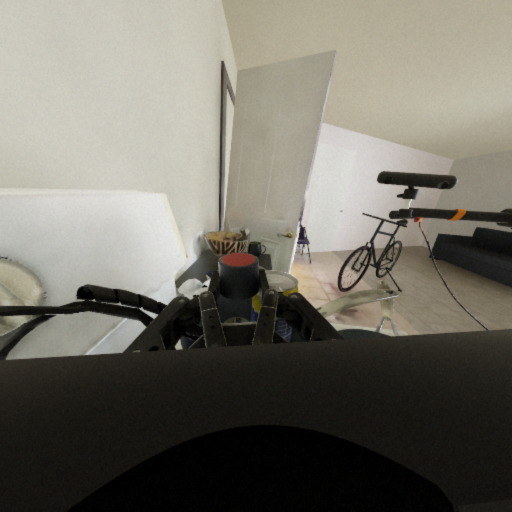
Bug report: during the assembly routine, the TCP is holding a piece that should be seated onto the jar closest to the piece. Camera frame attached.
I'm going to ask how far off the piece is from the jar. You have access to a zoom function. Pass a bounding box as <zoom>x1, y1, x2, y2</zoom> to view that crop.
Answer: <zoom>160, 240, 300, 380</zoom>
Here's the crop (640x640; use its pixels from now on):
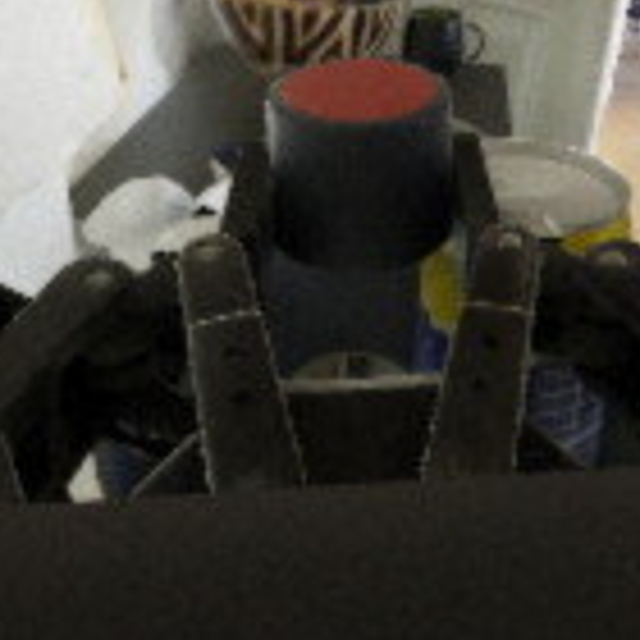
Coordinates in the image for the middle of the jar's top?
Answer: (352, 393)
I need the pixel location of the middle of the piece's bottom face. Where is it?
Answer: (362, 219)
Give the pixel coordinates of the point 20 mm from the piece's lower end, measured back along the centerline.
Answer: (361, 143)
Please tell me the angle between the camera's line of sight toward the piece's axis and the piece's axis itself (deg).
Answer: 58
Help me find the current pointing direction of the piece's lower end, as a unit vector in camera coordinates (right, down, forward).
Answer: [-0.02, 0.93, 0.37]
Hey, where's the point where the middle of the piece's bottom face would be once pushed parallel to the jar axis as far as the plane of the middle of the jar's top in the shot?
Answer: (353, 388)
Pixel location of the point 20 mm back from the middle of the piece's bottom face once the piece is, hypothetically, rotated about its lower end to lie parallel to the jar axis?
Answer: (367, 141)
